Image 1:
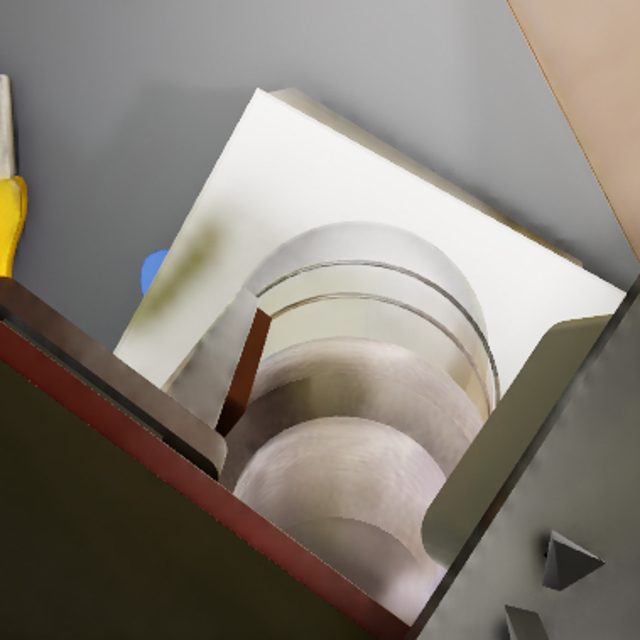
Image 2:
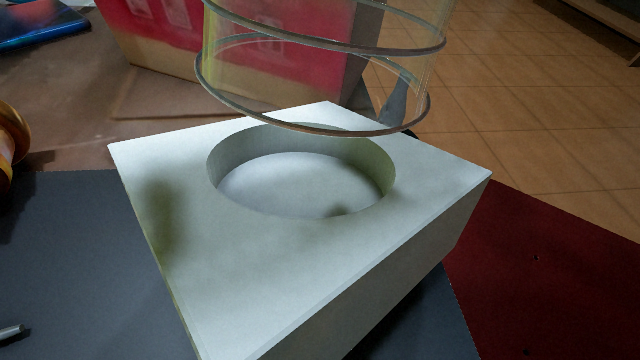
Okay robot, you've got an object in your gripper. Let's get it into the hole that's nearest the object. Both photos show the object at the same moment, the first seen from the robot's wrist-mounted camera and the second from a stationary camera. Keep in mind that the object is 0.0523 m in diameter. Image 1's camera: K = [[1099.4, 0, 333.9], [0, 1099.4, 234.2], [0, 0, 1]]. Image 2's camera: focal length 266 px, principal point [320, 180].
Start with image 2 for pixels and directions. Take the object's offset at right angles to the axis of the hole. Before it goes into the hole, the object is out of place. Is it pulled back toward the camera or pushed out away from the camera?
Pulled back
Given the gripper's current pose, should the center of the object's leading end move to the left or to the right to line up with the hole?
Left
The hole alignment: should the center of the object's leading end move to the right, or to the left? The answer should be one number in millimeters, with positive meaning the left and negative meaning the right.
+2.4
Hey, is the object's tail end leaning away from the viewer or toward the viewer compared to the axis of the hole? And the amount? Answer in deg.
Toward, 9°
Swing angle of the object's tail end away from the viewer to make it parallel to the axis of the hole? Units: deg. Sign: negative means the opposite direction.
+9
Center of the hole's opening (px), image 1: [356, 354]
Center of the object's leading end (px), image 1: [353, 399]
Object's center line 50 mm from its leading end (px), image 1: [341, 534]
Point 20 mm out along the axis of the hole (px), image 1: [365, 375]
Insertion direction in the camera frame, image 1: [-0.06, -0.09, 0.99]
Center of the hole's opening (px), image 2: [303, 156]
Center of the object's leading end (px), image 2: [317, 76]
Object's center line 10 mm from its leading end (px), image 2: [325, 29]
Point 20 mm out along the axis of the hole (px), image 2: [306, 87]
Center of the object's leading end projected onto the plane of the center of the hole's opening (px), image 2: [311, 163]
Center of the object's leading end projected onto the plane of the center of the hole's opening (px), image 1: [343, 371]
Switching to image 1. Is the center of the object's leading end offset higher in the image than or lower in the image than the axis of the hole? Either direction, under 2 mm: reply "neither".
Lower
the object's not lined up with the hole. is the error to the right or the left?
to the left
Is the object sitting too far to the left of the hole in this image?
Yes
